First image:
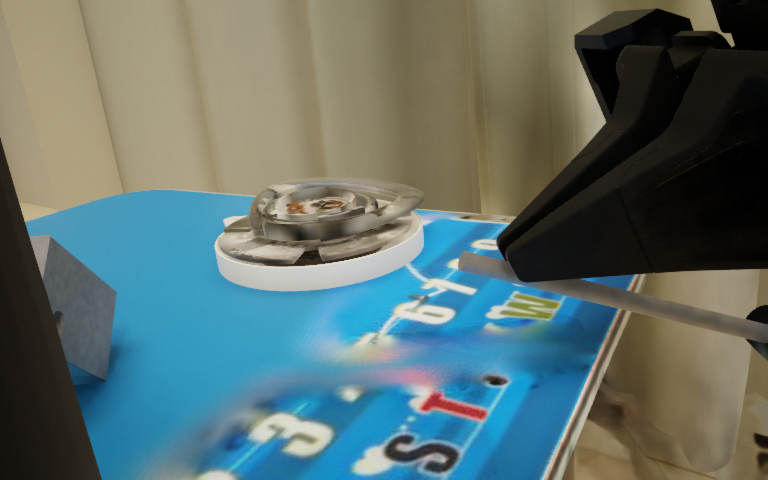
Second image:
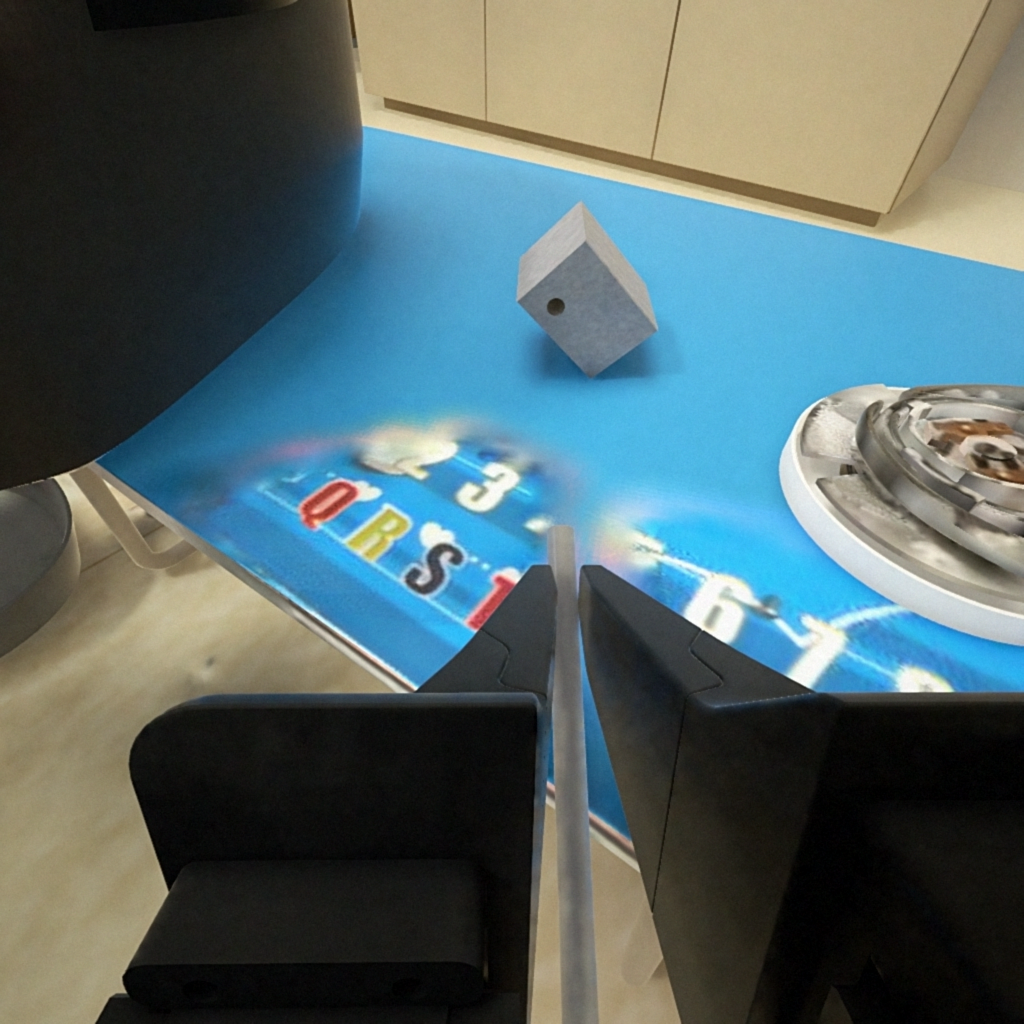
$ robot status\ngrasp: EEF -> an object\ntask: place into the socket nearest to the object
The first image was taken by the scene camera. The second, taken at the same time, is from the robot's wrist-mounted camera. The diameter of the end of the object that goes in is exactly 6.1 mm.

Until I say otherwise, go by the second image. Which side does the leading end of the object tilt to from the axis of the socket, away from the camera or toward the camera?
Toward
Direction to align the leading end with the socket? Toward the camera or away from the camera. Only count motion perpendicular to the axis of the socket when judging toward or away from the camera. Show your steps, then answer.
The second image: leading end at (560, 528), socket at (555, 306)
The first image: leading end at (461, 260), socket at (58, 322)
Let g be the gap along the axis, d the offset away from the second image's camera, and s the offset to the right in the second image
s ≈ -0.1 mm
In the second image it looks 46.0 mm out along the axis: 0.44 g + 0.9 d = 46.0
In the first image it looks 104.7 mm out along the axis: 0.88 g + 0.24 d + 0.41 s = 104.7
Solving: g = 121.3 mm, d = -8.2 mm
So: Away
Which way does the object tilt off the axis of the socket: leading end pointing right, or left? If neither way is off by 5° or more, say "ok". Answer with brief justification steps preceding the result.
Leading end at (560, 528)
50 mm back along its center line: (571, 780)
If it were straight, that would be at (565, 765)
The difference has a component of 6.1 px right
At about 5.85 px/mm, that's 6.1 / 5.85 = 1.0 mm
Its rear end leans asin(1.0 / 50) = 1° that way, so its leading end points left
So: ok
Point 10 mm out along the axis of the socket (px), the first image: (91, 319)
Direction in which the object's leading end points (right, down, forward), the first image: [-0.96, -0.23, -0.17]
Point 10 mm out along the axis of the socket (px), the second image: (556, 319)
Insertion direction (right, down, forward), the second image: [0.04, -0.73, 0.69]
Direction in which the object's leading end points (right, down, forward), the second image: [-0.01, -0.92, 0.39]
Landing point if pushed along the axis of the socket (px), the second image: (555, 285)
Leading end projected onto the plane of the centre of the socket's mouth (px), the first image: (49, 298)
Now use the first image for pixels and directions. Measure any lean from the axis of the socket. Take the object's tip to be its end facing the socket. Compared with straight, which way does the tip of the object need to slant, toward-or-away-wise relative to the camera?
Away from the camera
